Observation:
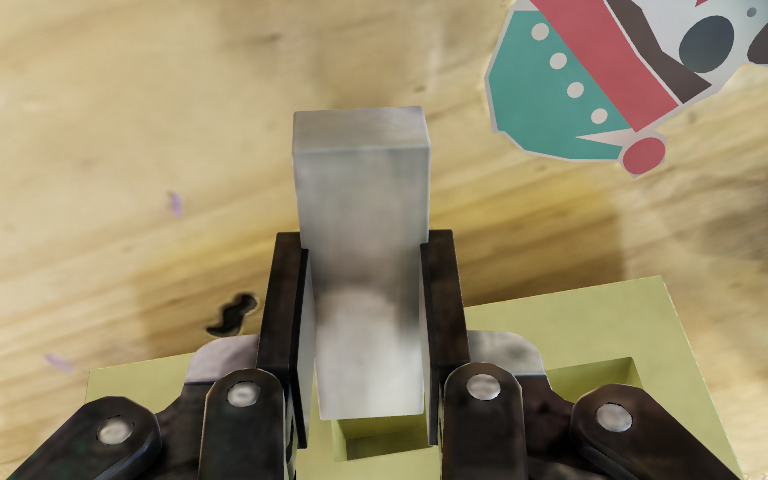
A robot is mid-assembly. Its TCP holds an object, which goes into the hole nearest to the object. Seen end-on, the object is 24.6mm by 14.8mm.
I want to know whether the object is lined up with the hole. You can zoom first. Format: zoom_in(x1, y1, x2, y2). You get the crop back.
zoom_in(110, 10, 580, 480)
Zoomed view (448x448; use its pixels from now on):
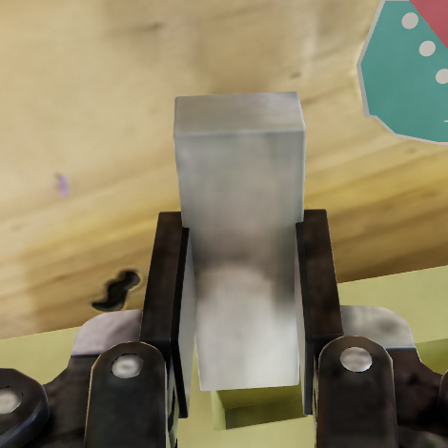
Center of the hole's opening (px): [257, 396]
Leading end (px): [248, 366]
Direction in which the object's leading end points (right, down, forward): [0.01, 0.78, 0.63]
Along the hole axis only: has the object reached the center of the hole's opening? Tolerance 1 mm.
No
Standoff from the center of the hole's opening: 18.7 mm
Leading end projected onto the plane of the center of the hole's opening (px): [258, 396]
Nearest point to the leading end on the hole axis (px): [247, 365]
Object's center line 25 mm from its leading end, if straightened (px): [231, 317]
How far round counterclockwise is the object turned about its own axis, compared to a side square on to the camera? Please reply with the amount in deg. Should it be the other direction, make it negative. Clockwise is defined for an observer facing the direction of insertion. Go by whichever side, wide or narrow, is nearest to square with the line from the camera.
+1
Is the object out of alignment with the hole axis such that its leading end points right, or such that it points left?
Left
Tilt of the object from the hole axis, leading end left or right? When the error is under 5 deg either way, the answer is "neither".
Left
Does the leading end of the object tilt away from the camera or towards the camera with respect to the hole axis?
Towards
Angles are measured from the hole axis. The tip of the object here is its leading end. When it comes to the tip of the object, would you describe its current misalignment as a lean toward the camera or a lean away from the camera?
Toward
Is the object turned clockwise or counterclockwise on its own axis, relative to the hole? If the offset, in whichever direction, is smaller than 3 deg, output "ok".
ok
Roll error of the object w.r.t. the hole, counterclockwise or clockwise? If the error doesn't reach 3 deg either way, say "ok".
ok
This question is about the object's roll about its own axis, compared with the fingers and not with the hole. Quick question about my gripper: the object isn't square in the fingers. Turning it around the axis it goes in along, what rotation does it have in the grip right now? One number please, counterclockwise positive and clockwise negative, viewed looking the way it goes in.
3°
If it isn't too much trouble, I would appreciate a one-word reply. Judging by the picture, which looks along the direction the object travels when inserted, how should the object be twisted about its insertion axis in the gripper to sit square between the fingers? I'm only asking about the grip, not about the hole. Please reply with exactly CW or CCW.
CW
